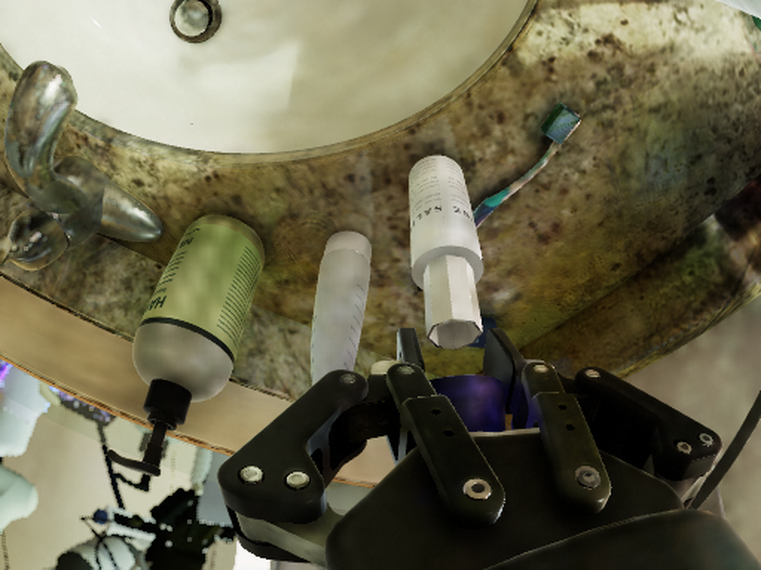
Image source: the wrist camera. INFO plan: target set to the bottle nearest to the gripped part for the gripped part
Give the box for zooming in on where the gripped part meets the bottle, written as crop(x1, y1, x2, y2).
crop(370, 290, 540, 460)
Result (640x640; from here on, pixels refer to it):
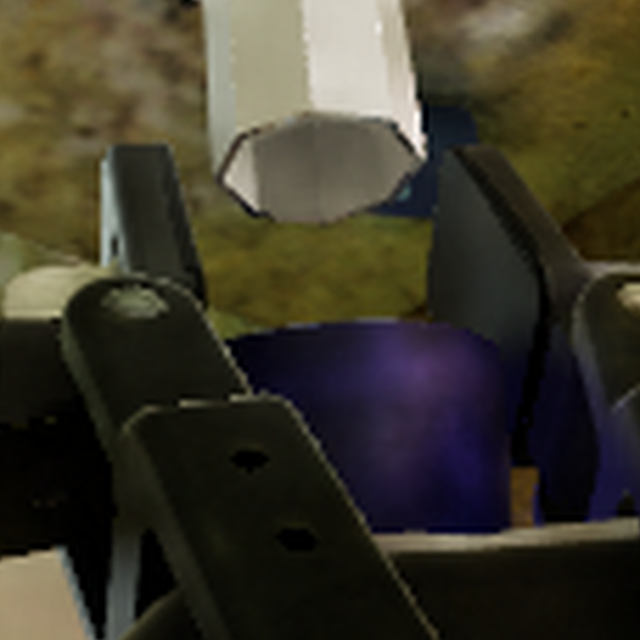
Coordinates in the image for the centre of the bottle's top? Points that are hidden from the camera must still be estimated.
(319, 170)
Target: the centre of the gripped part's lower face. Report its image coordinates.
(334, 370)
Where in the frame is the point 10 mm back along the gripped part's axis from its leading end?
(339, 461)
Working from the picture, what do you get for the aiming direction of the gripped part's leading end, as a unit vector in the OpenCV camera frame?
[0.02, -0.85, 0.52]
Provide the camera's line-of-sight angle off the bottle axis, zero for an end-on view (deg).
56 degrees
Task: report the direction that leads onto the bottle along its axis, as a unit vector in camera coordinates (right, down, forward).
[0.03, -0.75, 0.66]
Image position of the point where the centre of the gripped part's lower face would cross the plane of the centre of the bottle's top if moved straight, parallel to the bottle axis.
(319, 188)
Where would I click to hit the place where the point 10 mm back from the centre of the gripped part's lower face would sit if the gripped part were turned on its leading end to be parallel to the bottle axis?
(341, 456)
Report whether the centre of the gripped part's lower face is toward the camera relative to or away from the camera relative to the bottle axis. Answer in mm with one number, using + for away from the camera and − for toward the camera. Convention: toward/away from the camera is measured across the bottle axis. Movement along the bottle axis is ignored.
4
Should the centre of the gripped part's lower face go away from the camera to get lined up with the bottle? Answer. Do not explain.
No
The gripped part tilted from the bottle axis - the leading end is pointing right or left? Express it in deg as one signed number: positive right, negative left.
1
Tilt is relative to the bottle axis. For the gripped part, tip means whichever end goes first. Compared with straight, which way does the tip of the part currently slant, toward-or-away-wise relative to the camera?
Toward the camera
